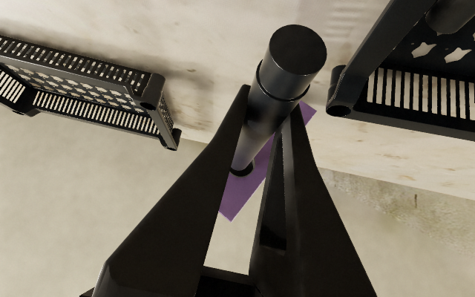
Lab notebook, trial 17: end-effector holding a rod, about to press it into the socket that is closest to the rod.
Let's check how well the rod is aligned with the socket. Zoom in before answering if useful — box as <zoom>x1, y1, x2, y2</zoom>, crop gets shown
<zoom>190, 110, 290, 210</zoom>
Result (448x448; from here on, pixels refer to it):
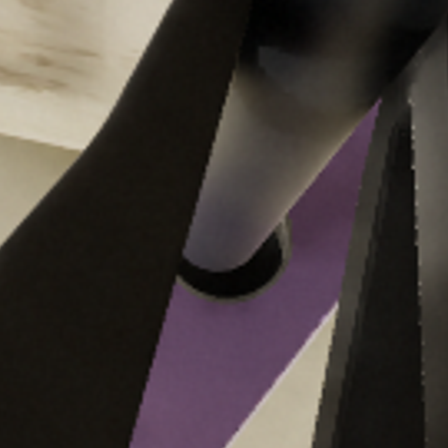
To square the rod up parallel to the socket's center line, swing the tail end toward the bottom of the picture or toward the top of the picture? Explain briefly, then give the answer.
Leading end at (216, 225)
50 mm back along its center line: (257, 150)
If it were straight, that would be at (215, 131)
The difference has a component of 18.1 px toward the bottom of the picture
At about 6.77 px/mm, that's 18.1 / 6.77 = 2.7 mm
Its tail end leans asin(2.7 / 50) = 3° that way, so its leading end points toward the top of the picture
=> up
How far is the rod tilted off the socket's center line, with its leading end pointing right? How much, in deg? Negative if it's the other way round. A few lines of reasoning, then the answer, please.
Leading end at (216, 225)
50 mm back along its center line: (257, 150)
If it were straight, that would be at (215, 131)
The difference has a component of 41.7 px right
At about 7.2 px/mm, that's 41.7 / 7.2 = 5.8 mm
Its tail end leans asin(5.8 / 50) = 7° that way, so its leading end points left
=> -7
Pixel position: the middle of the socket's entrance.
(226, 237)
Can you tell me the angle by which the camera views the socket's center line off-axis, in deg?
14
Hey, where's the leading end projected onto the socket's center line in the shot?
(226, 229)
